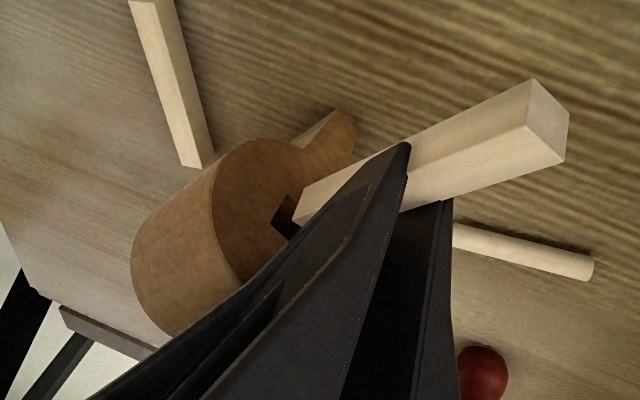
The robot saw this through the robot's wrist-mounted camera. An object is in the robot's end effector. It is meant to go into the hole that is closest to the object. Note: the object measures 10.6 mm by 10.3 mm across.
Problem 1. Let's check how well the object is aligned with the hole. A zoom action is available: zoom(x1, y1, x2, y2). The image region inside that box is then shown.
zoom(250, 160, 350, 260)
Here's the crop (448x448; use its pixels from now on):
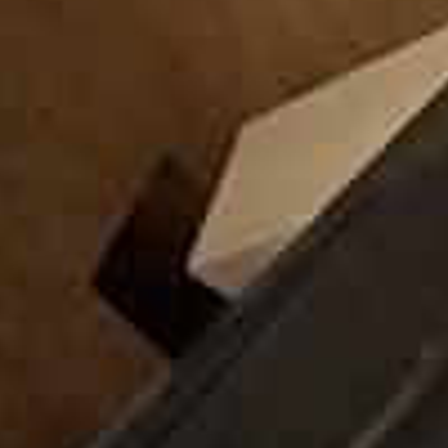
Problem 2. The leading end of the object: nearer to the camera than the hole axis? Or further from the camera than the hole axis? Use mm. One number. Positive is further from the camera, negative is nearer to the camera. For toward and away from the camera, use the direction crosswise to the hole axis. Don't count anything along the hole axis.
0.6
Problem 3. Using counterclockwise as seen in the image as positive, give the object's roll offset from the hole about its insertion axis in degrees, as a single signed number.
11
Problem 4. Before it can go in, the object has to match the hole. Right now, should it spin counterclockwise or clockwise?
clockwise
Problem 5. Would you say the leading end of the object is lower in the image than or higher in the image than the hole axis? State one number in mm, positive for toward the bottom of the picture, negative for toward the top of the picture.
0.3
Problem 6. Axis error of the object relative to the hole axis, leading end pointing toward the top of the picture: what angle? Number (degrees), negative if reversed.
4
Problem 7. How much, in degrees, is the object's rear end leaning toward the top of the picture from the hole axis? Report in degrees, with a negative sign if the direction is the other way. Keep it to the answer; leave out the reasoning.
-4
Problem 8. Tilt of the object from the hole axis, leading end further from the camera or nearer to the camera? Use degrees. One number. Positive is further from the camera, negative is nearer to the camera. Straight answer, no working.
10
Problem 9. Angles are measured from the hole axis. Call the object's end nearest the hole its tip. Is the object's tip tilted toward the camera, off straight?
No.
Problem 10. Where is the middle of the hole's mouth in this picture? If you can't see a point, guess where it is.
[194, 278]
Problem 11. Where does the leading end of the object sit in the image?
[281, 239]
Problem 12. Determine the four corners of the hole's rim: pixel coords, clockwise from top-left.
[165, 151], [293, 273], [224, 409], [86, 284]
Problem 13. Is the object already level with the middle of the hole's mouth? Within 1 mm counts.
No
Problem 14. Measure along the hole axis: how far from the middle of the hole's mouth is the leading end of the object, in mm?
7.6 mm
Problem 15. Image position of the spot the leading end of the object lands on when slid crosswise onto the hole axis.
[273, 237]
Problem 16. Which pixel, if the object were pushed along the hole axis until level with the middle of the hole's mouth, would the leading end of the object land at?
[203, 280]
